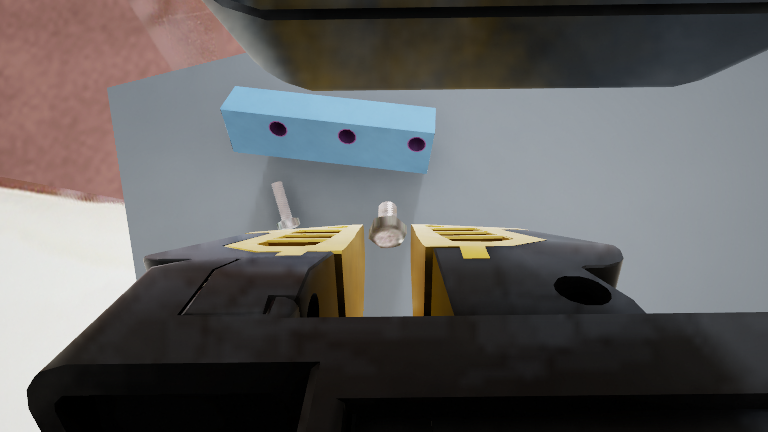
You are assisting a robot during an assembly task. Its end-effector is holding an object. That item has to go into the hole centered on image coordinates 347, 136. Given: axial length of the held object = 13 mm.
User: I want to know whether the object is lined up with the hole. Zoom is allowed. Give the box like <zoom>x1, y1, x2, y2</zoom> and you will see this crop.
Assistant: <zoom>310, 90, 480, 260</zoom>
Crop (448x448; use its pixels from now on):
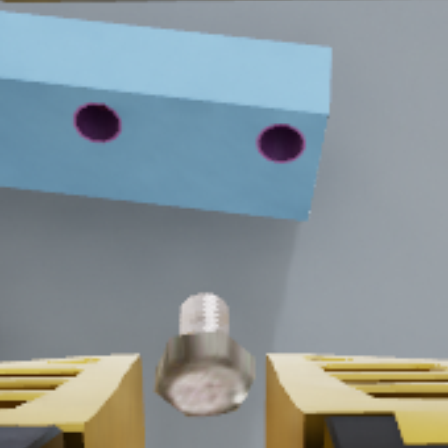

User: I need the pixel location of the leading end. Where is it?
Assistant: (204, 311)

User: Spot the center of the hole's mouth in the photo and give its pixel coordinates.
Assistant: (97, 123)

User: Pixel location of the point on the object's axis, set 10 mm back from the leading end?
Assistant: (204, 370)

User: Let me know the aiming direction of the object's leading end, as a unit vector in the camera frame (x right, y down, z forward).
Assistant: [0.01, -0.70, 0.72]

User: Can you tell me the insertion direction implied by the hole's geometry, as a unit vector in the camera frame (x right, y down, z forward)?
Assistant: [0.11, -0.75, 0.65]

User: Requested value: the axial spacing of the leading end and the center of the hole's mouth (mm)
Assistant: 39.2

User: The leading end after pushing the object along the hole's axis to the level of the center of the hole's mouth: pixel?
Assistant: (230, 116)

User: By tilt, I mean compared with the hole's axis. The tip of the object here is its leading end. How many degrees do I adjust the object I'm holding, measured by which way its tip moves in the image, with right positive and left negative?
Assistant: 5°

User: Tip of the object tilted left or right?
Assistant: Left

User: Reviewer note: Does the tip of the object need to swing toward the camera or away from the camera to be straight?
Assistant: The tip needs to swing 6° toward the camera.

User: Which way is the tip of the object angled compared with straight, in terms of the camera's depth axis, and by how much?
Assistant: Away from the camera, 6°

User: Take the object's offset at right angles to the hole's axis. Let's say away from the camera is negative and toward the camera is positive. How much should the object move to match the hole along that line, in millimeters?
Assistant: -6.6 mm

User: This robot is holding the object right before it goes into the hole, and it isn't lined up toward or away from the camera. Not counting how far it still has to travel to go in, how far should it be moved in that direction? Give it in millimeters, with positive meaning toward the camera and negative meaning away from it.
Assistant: -6.6 mm

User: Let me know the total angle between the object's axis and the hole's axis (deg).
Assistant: 8
